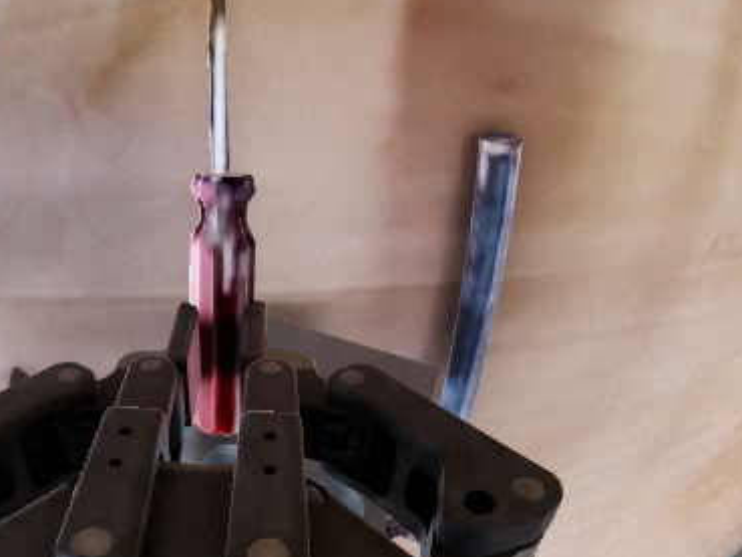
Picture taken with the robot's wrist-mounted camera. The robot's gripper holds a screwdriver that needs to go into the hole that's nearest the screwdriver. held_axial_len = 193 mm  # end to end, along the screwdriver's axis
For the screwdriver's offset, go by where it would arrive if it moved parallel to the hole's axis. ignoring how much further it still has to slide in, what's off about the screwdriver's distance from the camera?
it's too far

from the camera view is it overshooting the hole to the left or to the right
to the left

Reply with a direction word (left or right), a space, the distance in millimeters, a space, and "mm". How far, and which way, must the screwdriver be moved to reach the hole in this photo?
right 3 mm

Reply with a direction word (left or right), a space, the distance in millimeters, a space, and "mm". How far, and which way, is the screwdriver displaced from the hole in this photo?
left 3 mm

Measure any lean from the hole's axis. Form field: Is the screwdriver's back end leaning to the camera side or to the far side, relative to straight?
The back end leans 19° to the far side.

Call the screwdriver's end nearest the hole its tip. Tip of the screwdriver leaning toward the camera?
Yes

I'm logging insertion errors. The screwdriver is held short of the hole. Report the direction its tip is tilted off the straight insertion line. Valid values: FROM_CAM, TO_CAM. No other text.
TO_CAM

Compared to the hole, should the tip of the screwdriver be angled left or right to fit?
Right.

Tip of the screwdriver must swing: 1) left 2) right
2
